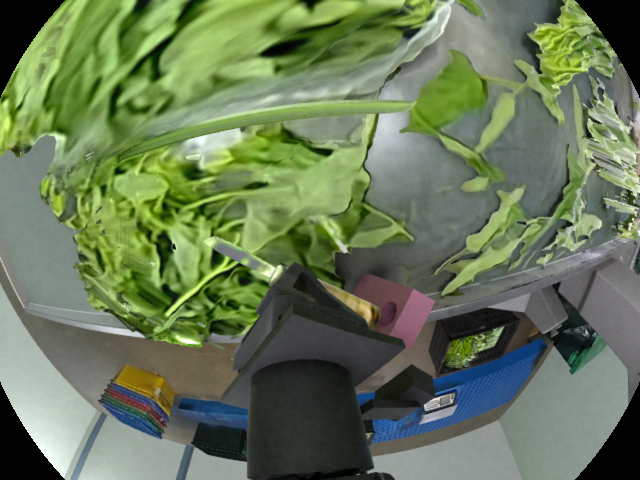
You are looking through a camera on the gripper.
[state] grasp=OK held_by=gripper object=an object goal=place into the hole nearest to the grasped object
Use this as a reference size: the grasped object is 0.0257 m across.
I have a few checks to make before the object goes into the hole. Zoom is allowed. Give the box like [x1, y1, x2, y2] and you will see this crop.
[300, 260, 430, 390]
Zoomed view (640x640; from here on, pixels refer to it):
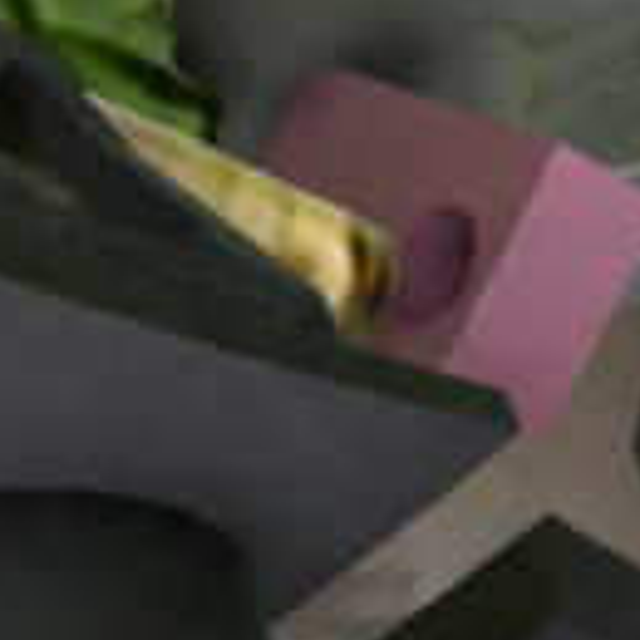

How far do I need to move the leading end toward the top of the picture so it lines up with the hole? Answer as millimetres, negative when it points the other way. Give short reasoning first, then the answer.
Leading end at (363, 293), hole at (430, 266)
Gap along the axis ≈ 15.1 mm
Pushed straight in, it lands at (421, 318)
Its miss has a component of 51.9 px toward the bottom of the picture
Scale that way ≈ 5.01 px/mm
Offset = 51.9 / 5.01 = 10.4 mm
Answer: +10.4

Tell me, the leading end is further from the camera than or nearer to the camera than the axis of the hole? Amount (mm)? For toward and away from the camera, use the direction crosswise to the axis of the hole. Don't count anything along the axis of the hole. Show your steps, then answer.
Leading end at (363, 293), hole at (430, 266)
Gap along the axis ≈ 15.1 mm
Pushed straight in, it lands at (421, 318)
Its miss has a component of 14.7 px nearer to the camera
Scale that way ≈ 2.81 px/mm
Offset = 14.7 / 2.81 = 5.2 mm
Answer: 5.2 mm nearer

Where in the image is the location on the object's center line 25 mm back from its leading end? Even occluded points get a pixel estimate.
(256, 246)

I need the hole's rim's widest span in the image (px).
134

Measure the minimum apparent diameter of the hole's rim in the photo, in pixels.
74

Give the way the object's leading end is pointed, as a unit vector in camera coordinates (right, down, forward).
[0.87, 0.46, 0.19]

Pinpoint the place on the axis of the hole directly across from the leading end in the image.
(373, 239)

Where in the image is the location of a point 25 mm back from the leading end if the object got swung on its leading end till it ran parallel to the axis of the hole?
(258, 246)
